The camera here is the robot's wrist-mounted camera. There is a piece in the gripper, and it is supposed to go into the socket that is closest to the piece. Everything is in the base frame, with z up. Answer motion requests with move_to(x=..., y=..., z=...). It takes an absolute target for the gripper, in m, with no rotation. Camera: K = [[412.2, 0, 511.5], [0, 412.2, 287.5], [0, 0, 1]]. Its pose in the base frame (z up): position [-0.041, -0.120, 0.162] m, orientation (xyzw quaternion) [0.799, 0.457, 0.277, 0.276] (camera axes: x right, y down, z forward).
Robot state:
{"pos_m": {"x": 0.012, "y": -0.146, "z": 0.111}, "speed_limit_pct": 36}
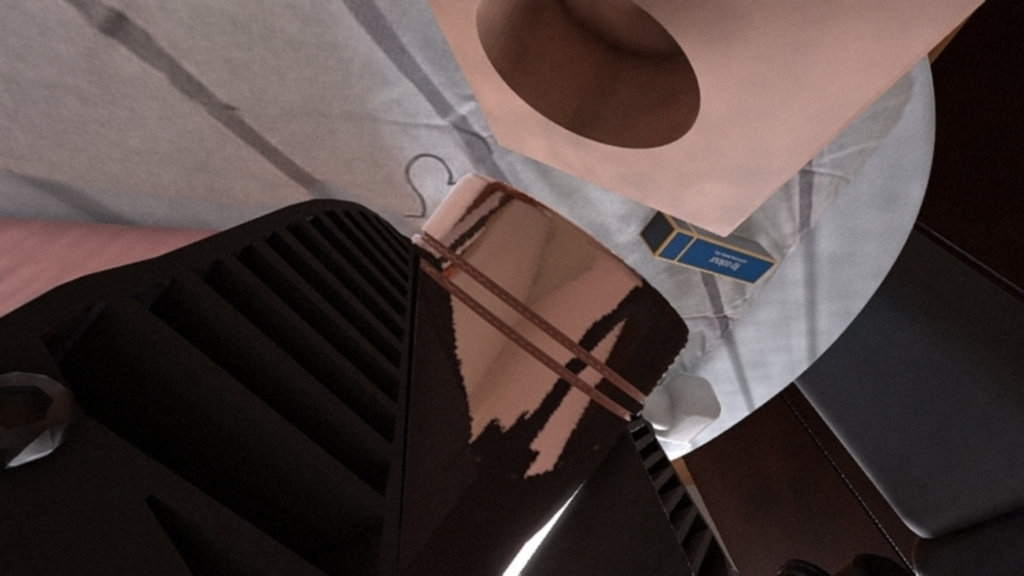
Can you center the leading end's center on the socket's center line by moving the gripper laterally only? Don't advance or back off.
move_to(x=0.011, y=-0.156, z=0.098)
